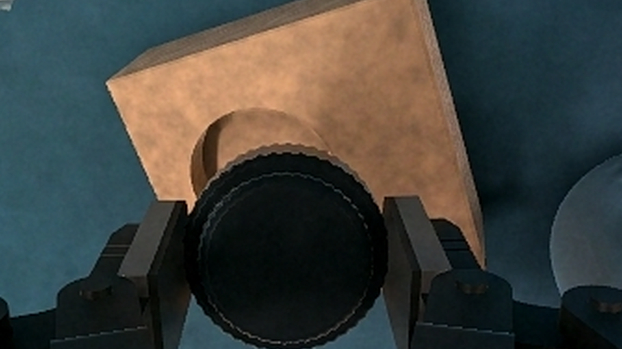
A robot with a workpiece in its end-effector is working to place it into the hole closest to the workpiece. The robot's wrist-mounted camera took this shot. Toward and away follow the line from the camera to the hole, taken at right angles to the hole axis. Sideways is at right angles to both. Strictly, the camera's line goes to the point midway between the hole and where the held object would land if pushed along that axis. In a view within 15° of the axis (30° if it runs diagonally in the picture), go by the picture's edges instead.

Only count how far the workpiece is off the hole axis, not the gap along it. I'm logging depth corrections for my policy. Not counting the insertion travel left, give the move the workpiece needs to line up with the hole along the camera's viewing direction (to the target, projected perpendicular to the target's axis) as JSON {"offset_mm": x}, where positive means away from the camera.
{"offset_mm": 15}

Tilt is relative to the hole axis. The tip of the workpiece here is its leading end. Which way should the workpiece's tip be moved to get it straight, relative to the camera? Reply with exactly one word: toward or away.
toward

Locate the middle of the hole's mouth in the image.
(262, 179)

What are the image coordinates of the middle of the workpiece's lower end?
(286, 237)

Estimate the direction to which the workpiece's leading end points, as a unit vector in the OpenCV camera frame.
[0.01, -0.24, 0.97]

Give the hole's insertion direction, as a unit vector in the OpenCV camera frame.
[0.19, -0.47, 0.86]

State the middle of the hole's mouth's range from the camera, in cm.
21.6 cm

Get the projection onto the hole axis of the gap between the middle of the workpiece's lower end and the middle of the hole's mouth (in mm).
49 mm

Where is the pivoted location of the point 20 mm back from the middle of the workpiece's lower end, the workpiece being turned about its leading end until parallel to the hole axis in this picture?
(267, 286)

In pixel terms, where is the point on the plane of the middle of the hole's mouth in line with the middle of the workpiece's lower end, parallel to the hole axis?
(320, 151)

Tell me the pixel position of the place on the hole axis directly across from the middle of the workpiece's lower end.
(216, 268)
